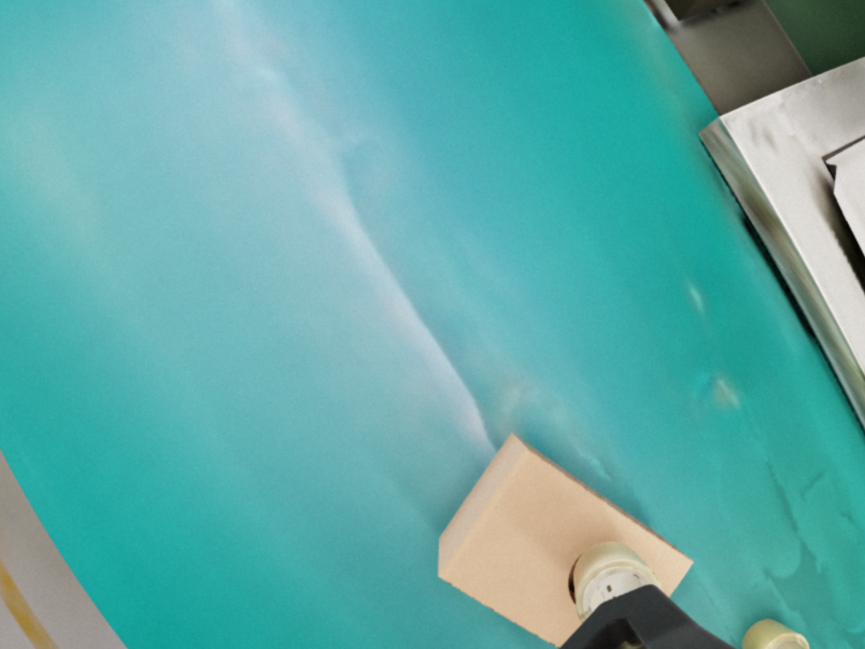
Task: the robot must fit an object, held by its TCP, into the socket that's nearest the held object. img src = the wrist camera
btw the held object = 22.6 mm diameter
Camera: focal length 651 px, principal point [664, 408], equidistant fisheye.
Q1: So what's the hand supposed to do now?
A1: Tilt the object's back end 6 deg right and 2 deg up in the image, pivoting on its leading end. Move the object 2.1 mm right and 5.6 mm down in the image. Then slide it straight in.
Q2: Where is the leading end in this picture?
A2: [608, 574]
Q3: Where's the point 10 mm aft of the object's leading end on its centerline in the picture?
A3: [613, 587]
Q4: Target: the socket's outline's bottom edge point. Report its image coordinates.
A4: [608, 617]
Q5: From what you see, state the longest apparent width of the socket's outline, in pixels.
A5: 79
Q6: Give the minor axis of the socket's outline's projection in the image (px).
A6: 72
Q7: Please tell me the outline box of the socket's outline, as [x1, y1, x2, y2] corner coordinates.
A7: [568, 542, 644, 617]
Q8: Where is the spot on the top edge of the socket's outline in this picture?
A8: [606, 542]
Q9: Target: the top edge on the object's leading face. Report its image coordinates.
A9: [607, 540]
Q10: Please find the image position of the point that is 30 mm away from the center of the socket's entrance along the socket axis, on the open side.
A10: [635, 617]
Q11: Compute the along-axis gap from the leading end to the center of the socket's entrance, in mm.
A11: 10.5
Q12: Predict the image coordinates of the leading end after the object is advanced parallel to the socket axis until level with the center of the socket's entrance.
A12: [599, 563]
